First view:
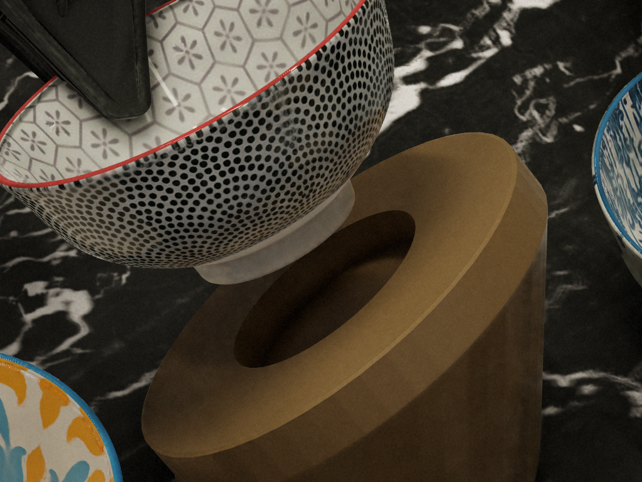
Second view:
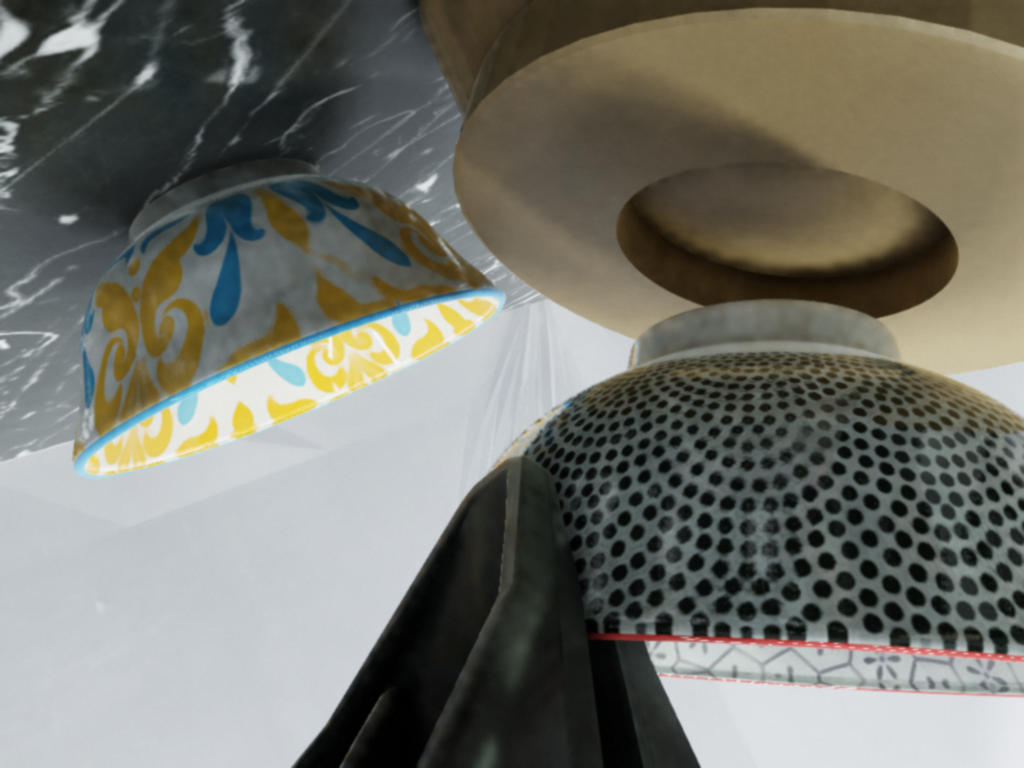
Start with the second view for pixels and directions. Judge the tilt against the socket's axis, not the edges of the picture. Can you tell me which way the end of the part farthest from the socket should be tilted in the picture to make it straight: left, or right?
Left

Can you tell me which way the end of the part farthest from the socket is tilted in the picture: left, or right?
Right

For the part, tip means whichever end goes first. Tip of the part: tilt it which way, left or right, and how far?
10° to the right
